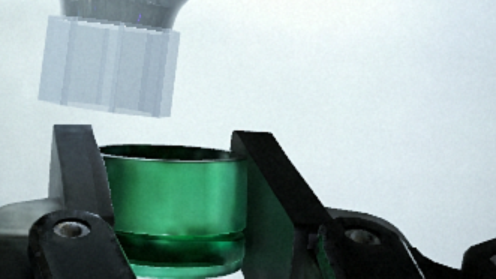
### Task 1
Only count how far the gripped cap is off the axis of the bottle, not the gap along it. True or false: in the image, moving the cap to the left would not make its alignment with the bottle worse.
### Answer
True
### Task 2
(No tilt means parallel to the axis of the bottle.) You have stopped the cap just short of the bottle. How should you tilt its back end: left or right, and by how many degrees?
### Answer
Left, 6°
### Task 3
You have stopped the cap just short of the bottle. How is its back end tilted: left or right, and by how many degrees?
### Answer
Right, 6°
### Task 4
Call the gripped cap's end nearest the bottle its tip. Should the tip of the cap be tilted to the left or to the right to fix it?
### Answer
The tip should be tilted to the right.
